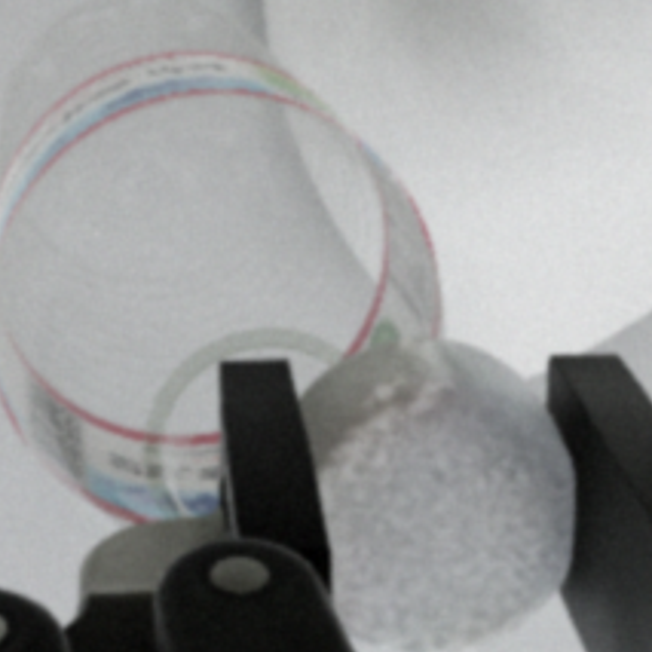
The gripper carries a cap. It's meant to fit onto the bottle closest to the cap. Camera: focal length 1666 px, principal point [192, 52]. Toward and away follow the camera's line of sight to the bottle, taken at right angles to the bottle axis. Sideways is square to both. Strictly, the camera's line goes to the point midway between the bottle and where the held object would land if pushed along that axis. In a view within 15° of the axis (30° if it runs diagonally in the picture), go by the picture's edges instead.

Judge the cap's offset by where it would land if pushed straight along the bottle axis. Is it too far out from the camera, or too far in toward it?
Too far in toward the camera, 2 mm.
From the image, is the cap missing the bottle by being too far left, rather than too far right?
No
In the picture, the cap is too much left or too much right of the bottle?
Too much right
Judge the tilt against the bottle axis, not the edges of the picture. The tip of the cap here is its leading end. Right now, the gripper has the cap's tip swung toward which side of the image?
Right
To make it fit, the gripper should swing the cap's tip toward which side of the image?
Left
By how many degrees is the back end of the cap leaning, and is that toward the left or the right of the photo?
5°, toward the left.
